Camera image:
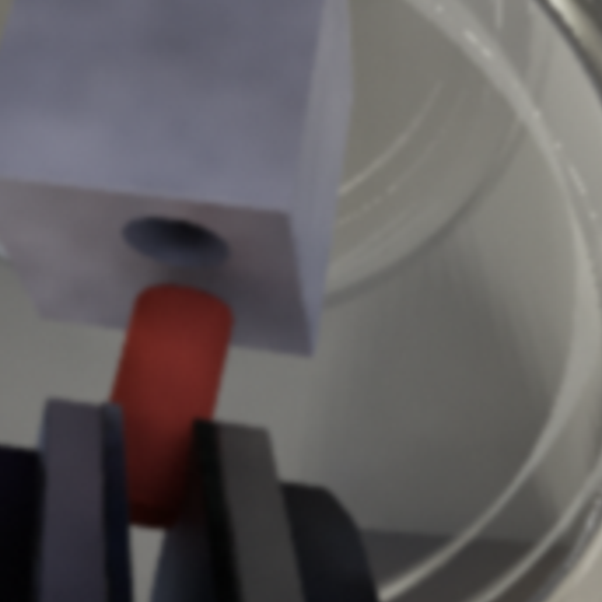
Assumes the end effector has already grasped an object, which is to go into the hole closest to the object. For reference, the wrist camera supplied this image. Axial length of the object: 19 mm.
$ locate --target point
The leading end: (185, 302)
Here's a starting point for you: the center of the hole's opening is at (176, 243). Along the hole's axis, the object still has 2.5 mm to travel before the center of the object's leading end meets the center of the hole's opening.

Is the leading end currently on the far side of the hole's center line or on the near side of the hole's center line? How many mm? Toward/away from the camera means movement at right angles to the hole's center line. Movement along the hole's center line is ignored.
far side, 7.0 mm

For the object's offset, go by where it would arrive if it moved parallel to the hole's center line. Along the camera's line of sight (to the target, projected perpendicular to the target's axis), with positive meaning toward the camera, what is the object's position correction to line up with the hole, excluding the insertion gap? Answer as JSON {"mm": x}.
{"mm": 7.0}

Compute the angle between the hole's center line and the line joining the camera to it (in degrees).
66 deg

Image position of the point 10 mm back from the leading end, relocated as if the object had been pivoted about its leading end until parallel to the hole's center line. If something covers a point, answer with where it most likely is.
(164, 408)

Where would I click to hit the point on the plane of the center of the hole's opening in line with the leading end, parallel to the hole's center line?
(191, 277)
